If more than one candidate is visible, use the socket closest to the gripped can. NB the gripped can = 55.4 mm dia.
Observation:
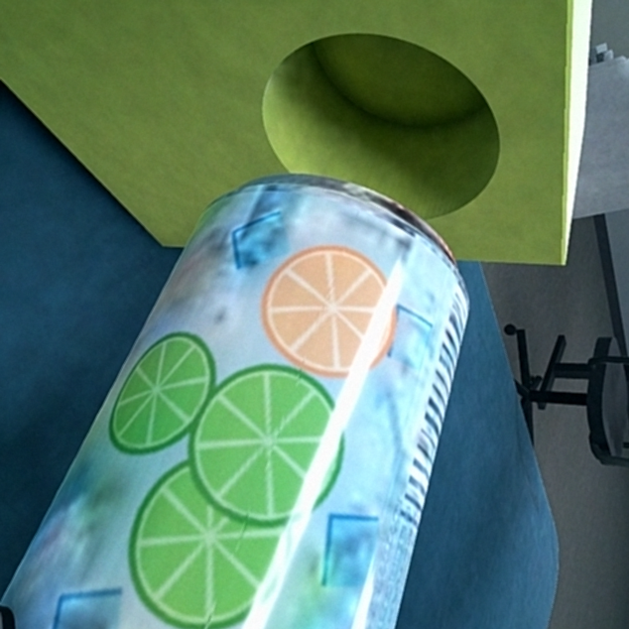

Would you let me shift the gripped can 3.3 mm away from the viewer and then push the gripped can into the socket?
Yes. It's already straight, so go ahead.
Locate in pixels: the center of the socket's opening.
(375, 144)
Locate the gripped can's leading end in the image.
(337, 257)
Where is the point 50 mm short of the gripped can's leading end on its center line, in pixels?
(247, 501)
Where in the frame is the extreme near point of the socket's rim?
(411, 42)
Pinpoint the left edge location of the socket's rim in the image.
(262, 104)
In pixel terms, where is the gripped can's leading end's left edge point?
(223, 215)
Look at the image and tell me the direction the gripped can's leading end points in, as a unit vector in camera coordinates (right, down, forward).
[0.32, -0.86, 0.40]
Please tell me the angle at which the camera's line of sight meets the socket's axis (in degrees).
47°
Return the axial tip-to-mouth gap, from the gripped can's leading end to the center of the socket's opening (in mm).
34.6 mm
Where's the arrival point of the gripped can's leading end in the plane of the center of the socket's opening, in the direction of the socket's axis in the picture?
(380, 136)
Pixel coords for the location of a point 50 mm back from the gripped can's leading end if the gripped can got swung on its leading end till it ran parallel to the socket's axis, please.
(251, 502)
